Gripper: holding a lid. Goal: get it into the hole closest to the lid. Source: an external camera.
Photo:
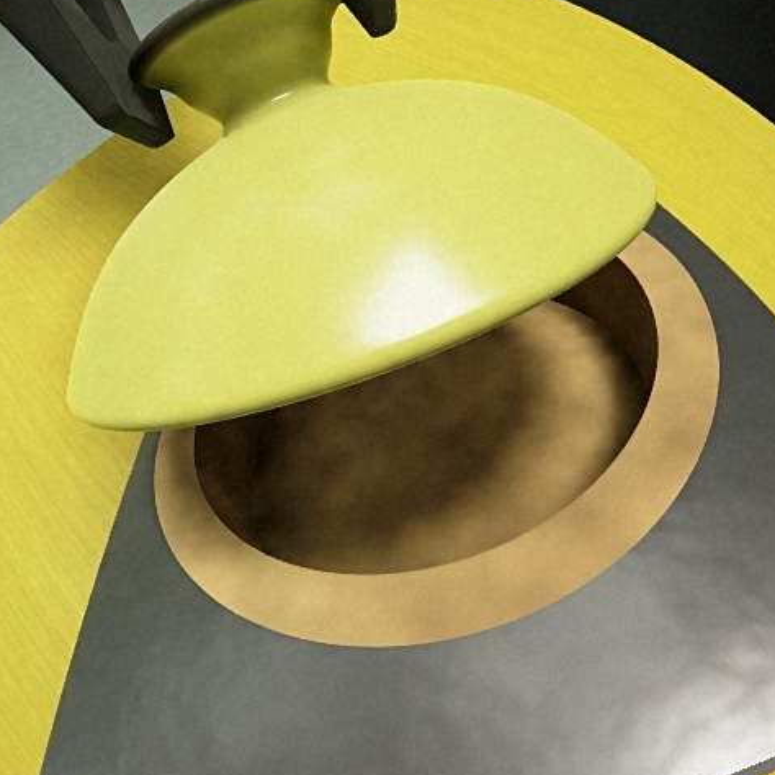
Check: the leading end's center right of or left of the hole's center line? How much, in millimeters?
left, 2.0 mm
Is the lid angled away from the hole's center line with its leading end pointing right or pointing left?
left
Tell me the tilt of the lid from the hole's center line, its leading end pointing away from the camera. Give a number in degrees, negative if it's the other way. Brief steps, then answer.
If it were straight, the lid would be seen about 65° from end-on
It's seen about 79° from end-on
Its tail end leans 79 - 65 = 14° away from the camera, so its leading end points towards the camera
=> -14
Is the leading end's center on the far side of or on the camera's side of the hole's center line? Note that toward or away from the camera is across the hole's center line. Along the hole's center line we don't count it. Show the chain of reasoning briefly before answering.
Leading end at (345, 255), hole at (403, 343)
Gap along the axis ≈ 20.4 mm
Pushed straight in, it lands at (400, 368)
Its miss has a component of 22.6 px towards the camera
Scale that way ≈ 4.01 px/mm
Offset = 22.6 / 4.01 = 5.6 mm
=> camera's side
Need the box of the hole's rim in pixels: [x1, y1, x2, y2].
[193, 216, 657, 573]
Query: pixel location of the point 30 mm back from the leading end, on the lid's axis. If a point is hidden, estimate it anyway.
(243, 41)
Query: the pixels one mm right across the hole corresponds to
6.3
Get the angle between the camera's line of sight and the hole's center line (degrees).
54 degrees
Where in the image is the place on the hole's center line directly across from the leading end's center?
(351, 233)
